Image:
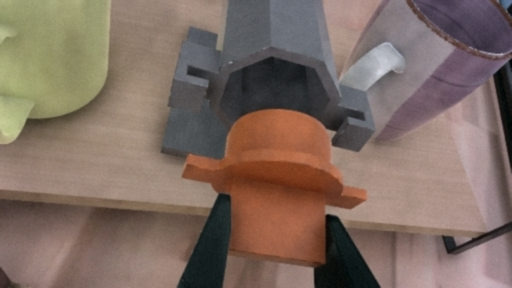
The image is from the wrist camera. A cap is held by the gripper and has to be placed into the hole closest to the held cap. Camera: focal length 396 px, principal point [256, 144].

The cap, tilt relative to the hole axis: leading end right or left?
Right
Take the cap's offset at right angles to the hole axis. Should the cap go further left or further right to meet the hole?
left
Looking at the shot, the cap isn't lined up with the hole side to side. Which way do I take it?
Left
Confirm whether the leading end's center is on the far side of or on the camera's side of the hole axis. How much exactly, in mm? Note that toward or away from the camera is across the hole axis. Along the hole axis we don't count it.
5 mm to the far side
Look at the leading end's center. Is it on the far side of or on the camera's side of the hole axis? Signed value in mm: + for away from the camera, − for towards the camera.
5
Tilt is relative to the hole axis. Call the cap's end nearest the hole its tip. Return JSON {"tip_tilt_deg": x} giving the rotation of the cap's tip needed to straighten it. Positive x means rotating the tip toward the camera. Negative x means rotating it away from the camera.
{"tip_tilt_deg": -14}
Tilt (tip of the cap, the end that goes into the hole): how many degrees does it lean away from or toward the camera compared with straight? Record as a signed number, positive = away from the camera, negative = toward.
-14°
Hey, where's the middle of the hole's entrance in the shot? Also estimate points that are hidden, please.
[274, 102]
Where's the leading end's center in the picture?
[279, 134]
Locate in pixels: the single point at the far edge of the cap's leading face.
[280, 156]
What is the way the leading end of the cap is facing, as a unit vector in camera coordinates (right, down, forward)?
[0.08, -0.88, 0.47]
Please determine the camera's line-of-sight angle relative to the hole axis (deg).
42
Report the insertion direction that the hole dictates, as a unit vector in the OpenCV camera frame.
[0.01, -0.74, 0.68]
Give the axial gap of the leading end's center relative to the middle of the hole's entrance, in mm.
13
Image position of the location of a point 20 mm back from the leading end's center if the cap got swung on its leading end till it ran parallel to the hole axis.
[280, 177]
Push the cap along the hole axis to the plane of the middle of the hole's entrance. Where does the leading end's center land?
[278, 111]
